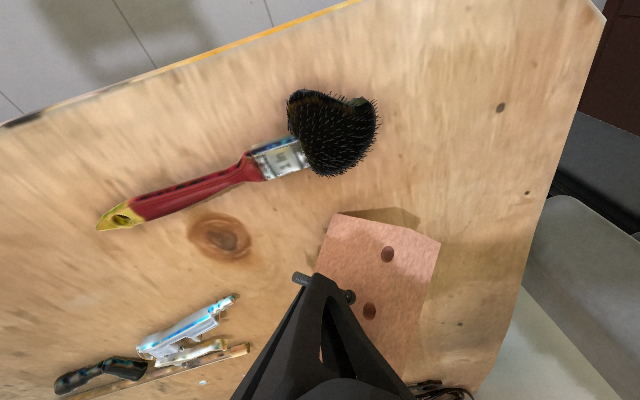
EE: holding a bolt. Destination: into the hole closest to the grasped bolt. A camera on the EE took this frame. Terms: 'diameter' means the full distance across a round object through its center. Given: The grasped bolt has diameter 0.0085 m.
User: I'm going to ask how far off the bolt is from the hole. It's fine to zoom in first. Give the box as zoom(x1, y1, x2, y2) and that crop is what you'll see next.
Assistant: zoom(320, 260, 420, 360)
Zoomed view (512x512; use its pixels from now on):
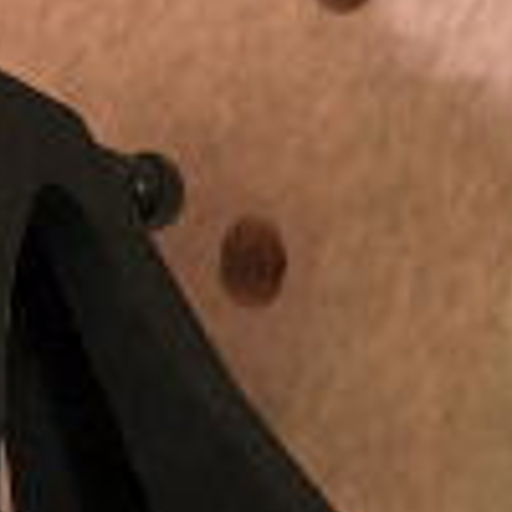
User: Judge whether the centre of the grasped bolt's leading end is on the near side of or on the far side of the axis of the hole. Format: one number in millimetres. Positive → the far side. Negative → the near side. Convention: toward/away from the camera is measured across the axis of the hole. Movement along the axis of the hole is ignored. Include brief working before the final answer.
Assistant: Leading end at [165, 198], hole at [251, 262]
Gap along the axis ≈ 12.2 mm
Pushed straight in, it lands at [240, 215]
Its miss has a component of 16.9 px to the far side
Scale that way ≈ 6.36 px/mm
Offset = 16.9 / 6.36 = 2.7 mm
Final answer: 2.7
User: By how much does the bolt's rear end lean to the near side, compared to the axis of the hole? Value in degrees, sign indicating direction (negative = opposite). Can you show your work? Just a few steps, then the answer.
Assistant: If it were straight, the bolt would be seen about 47° from end-on
It's seen about 49° from end-on
Its rear end leans 49 - 47 = 2° to the far side, so its leading end points to the near side
Final answer: -2
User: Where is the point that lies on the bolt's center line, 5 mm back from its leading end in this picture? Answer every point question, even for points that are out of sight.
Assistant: [133, 186]
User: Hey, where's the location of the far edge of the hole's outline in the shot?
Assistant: [219, 254]
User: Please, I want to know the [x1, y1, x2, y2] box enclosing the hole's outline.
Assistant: [218, 214, 286, 311]
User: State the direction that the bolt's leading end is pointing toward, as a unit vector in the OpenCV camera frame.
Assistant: [0.78, 0.44, 0.45]
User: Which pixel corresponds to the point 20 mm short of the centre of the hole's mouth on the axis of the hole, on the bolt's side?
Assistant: [123, 236]
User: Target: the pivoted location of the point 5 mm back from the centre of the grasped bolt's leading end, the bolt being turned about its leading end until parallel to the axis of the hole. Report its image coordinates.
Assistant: [133, 191]
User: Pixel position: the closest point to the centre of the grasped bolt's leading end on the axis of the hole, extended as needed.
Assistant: [175, 246]
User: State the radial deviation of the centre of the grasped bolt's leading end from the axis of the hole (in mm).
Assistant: 5.5 mm
